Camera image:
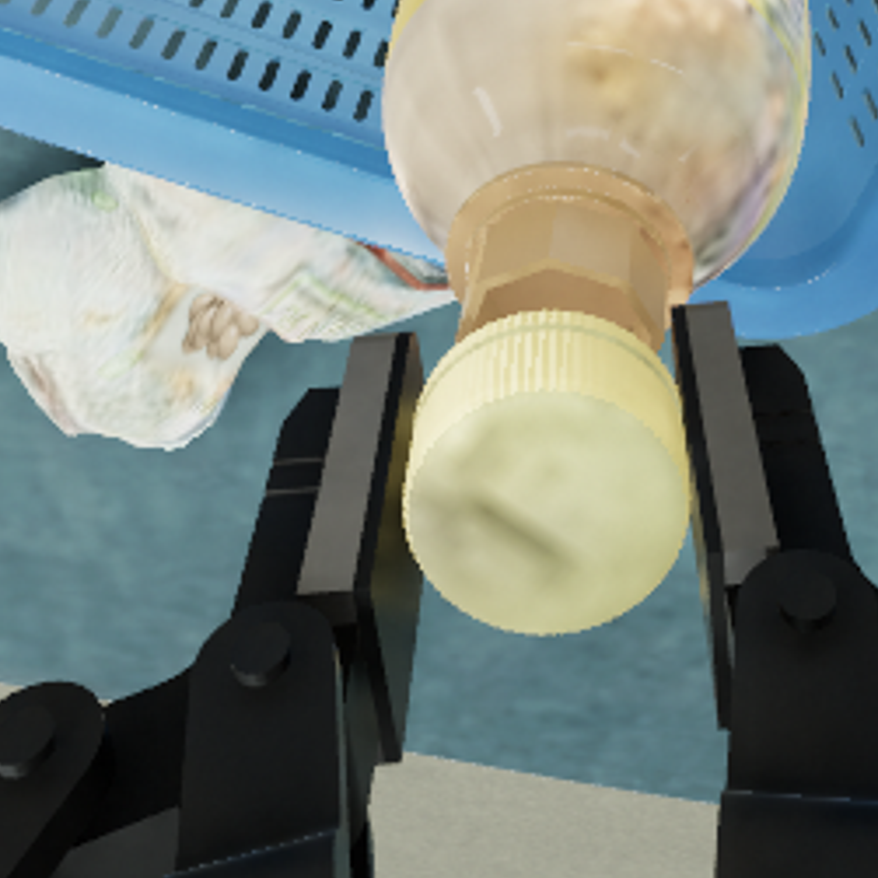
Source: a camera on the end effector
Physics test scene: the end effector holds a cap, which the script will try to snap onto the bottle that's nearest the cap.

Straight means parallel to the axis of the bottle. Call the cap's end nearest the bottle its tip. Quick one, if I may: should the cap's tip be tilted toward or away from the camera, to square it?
Toward
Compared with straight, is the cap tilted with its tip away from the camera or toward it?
It's tilted with its tip away from the camera.
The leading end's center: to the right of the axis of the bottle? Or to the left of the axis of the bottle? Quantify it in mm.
0.4 mm right
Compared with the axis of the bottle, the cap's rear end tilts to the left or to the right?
right
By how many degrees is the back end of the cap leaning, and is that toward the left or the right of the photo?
4°, toward the right.
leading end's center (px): (550, 432)
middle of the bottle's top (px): (558, 339)
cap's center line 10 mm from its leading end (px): (549, 491)
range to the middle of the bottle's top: 17.7 cm
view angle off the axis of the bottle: 45°
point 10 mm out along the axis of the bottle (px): (549, 406)
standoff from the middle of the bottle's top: 12.0 mm
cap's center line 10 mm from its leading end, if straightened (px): (540, 509)
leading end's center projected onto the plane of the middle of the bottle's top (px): (560, 351)
